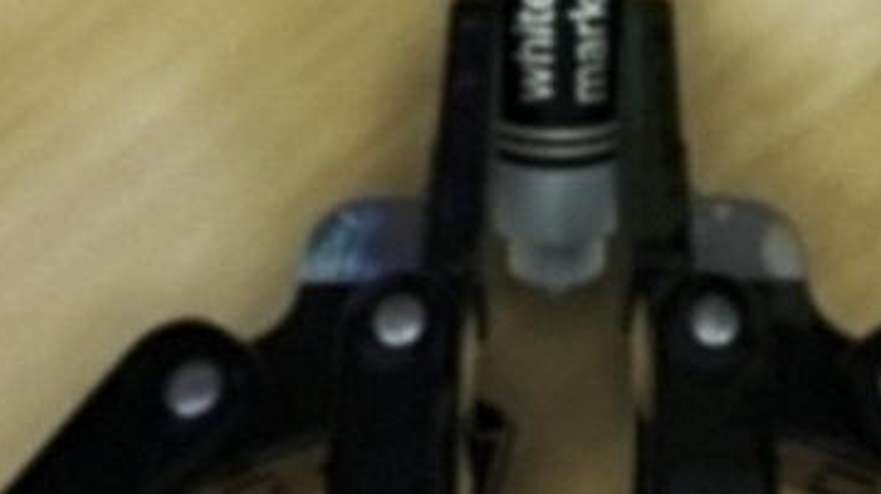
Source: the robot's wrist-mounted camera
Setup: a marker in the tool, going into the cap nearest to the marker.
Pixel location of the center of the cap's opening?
x=458, y=412

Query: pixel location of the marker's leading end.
x=556, y=293

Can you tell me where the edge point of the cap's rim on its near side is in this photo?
x=452, y=430

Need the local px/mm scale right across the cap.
7.3

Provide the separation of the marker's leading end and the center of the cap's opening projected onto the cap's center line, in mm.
18.4

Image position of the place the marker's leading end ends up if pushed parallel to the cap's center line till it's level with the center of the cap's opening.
x=521, y=425

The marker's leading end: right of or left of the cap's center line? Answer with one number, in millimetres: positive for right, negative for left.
8.8

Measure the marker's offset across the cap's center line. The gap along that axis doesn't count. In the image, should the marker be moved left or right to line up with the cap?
Left

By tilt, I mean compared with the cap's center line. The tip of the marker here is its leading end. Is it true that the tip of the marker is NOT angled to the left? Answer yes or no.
yes

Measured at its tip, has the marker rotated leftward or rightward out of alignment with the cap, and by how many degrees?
Rightward, 14°

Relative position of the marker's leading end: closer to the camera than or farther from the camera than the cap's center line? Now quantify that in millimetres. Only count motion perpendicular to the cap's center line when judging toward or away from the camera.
1.1 mm farther

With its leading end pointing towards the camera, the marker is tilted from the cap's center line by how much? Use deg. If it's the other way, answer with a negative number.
-13

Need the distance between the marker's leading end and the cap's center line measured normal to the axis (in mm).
8.8
